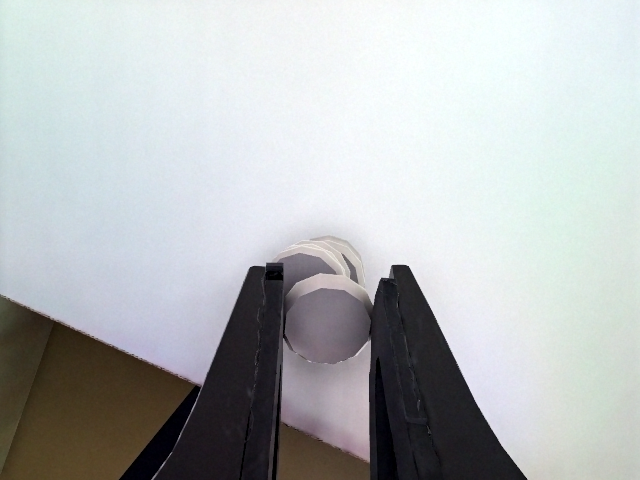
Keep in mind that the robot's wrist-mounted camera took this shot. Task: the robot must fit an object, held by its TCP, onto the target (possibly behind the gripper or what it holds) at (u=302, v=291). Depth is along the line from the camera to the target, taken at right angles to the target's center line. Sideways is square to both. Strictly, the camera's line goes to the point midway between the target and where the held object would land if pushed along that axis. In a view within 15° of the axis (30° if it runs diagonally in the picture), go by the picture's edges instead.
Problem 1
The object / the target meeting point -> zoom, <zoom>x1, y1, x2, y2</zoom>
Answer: <zoom>170, 200, 450, 480</zoom>
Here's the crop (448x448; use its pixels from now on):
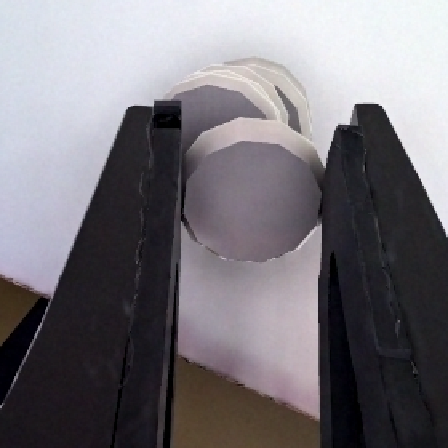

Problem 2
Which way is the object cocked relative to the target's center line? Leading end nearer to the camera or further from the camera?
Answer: Nearer

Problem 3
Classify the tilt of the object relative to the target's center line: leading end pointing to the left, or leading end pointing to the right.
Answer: Left

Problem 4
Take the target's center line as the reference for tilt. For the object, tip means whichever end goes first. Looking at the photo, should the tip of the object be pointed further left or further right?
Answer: It should be pointed further right.

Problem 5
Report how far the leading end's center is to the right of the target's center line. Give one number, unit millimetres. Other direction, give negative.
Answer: 5.7

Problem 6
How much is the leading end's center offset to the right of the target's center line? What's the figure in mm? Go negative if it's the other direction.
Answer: 5.7

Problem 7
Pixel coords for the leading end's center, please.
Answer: [251, 182]

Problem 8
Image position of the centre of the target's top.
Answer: [211, 146]

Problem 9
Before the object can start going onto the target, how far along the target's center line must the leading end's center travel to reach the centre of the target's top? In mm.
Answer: 8.0 mm

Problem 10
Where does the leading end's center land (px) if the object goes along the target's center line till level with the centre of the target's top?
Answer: [259, 161]

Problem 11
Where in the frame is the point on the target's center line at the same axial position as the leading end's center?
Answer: [199, 166]
